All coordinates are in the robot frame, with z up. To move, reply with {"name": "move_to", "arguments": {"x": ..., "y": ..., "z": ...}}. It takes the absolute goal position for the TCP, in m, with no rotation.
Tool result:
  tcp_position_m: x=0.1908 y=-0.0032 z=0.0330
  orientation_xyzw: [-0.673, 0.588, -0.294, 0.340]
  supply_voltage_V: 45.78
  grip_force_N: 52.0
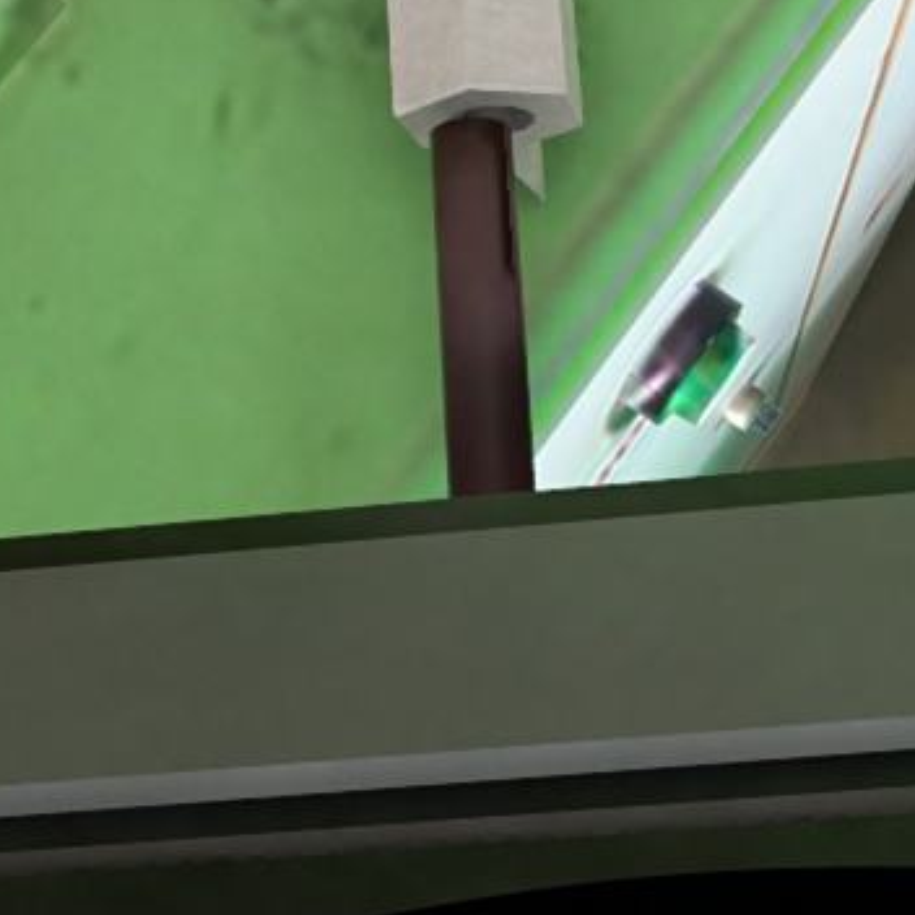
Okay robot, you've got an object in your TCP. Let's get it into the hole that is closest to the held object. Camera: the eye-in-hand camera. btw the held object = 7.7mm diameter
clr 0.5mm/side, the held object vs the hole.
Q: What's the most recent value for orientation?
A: [-0.673, 0.588, -0.294, 0.340]
